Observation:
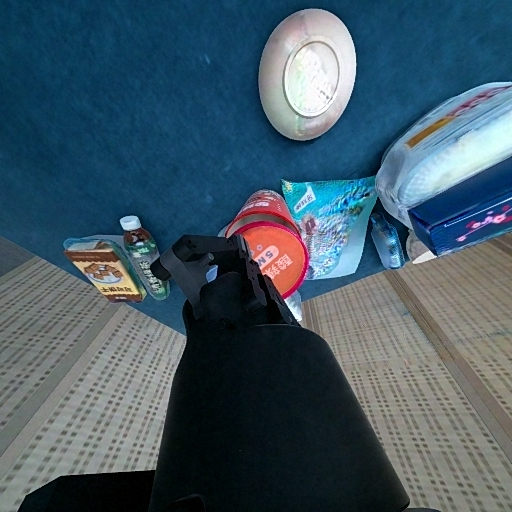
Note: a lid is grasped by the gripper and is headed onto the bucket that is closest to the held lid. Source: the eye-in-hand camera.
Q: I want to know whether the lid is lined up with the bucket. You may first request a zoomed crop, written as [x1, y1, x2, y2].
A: [220, 190, 360, 330]
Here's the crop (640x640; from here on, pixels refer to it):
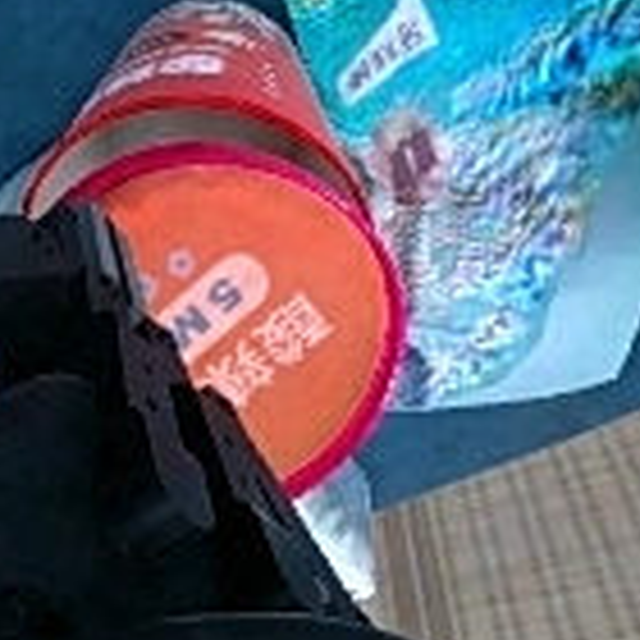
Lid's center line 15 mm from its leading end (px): [214, 365]
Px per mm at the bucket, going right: 3.3
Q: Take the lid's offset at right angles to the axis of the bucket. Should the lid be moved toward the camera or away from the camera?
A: toward the camera
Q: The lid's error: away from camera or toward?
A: Away from the camera.
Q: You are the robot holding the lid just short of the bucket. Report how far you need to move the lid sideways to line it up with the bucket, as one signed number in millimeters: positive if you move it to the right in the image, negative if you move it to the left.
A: -3.1 mm
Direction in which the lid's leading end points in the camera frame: [-0.27, -0.46, 0.85]
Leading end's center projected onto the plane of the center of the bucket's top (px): [201, 289]
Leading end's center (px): [198, 338]
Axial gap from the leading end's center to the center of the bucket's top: 23.1 mm
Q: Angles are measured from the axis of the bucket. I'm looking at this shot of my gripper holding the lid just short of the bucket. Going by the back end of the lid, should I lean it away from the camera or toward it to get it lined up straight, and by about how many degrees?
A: Away from the camera, 11°
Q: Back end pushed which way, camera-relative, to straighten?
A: Away from the camera.
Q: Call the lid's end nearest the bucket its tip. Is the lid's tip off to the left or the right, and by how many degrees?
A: The left, 19°
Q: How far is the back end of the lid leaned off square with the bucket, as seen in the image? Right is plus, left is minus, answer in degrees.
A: 19°
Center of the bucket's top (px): [193, 269]
